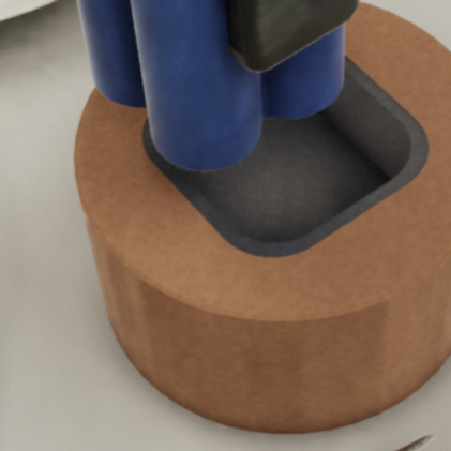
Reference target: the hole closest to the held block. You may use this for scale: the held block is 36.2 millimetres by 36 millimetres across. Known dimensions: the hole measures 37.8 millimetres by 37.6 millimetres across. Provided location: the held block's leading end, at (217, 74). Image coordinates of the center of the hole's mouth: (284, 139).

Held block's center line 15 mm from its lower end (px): (211, 12)
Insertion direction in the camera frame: [0.01, 0.58, 0.82]
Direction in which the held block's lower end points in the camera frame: [0.01, 0.59, 0.81]
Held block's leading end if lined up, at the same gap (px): (283, 83)
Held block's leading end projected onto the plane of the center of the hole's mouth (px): (222, 130)

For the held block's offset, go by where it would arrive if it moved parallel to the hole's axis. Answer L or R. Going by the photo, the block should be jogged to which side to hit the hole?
R

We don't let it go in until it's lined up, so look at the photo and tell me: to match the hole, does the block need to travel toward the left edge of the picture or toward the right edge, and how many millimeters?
Toward the right edge, 11.0 mm

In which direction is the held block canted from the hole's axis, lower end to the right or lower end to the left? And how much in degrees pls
0°

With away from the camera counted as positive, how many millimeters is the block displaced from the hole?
2.9 mm

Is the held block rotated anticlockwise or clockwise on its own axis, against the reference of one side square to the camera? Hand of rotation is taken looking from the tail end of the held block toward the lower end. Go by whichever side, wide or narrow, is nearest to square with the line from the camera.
Anticlockwise
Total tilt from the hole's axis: 1°
